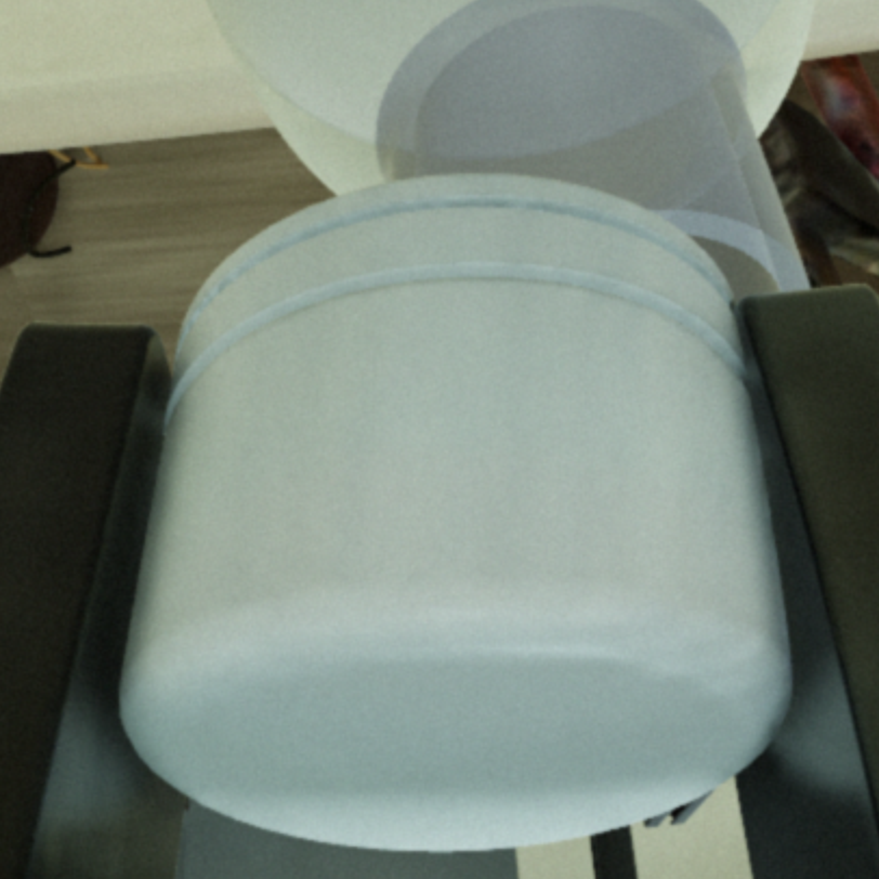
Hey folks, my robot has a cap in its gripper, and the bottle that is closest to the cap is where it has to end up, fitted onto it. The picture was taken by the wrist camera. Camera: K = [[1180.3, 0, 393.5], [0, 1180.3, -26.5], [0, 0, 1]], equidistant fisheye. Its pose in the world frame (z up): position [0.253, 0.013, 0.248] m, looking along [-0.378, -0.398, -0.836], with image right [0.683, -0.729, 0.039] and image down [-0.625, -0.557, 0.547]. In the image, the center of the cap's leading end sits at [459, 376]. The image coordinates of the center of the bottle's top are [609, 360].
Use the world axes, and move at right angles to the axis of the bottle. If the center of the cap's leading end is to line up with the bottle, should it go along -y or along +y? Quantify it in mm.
8 mm -y

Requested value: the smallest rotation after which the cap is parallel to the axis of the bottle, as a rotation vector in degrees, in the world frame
[4, 0, 0]

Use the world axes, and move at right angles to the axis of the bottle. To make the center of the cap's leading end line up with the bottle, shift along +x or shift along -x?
+x

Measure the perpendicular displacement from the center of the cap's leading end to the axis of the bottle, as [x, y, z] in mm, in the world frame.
[5.0, -7.8, 0.0]

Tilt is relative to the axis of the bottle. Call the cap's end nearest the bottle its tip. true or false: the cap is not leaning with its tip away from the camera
false

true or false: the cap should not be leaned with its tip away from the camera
true

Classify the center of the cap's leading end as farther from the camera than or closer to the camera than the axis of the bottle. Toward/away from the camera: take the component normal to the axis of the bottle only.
closer

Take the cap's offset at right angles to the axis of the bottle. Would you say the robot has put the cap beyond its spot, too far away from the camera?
No

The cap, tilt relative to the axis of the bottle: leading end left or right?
right

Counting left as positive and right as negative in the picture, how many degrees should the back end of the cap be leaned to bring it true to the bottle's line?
-2.6°

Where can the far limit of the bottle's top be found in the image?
[618, 470]

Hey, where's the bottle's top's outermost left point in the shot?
[399, 394]

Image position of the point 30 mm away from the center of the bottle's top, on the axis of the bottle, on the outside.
[706, 857]

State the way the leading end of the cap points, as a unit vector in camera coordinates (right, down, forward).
[0.02, -0.51, 0.86]

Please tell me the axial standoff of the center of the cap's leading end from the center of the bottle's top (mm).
2

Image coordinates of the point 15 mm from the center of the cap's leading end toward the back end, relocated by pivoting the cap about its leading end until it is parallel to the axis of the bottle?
[482, 615]

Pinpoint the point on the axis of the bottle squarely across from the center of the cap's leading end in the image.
[614, 384]

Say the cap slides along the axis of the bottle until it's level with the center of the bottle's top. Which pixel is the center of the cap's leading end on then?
[457, 351]
